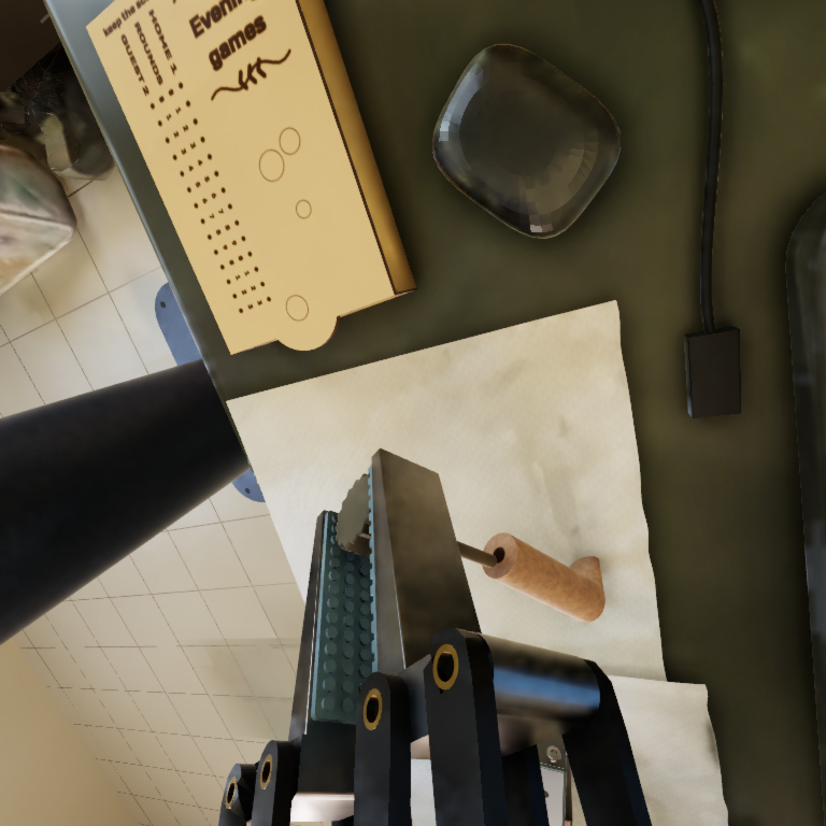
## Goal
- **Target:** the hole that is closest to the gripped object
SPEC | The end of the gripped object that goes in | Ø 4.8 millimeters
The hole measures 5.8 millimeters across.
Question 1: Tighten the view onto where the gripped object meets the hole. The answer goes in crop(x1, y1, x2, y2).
crop(430, 520, 540, 630)
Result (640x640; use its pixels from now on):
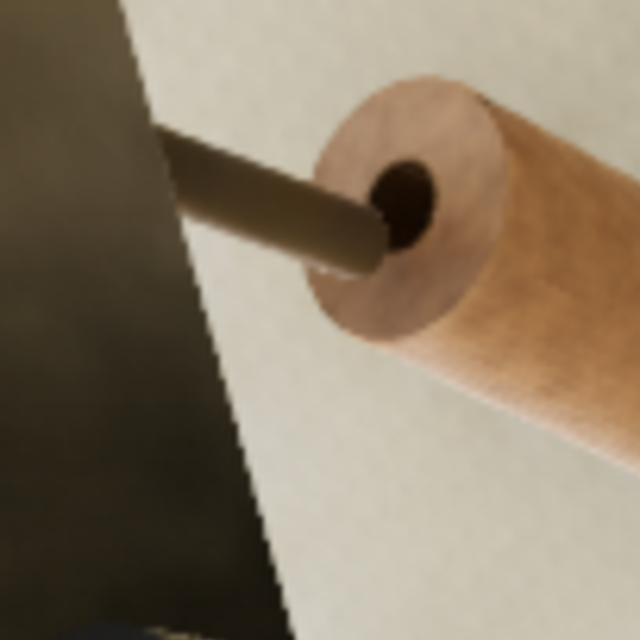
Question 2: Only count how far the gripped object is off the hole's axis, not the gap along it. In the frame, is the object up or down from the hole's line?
It's down from the line in the frame.
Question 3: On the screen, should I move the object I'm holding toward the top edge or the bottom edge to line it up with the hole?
top
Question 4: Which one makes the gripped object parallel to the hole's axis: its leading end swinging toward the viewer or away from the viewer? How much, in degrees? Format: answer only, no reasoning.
2.1° away
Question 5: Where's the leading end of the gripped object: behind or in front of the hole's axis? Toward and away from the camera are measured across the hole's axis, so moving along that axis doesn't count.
In front
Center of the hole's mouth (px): (400, 205)
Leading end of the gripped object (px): (365, 244)
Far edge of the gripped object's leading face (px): (342, 232)
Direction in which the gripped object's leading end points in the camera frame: [0.81, 0.42, 0.41]
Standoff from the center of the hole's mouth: 2 mm
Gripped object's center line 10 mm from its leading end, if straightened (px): (256, 190)
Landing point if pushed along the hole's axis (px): (388, 256)
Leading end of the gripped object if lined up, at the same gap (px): (377, 193)
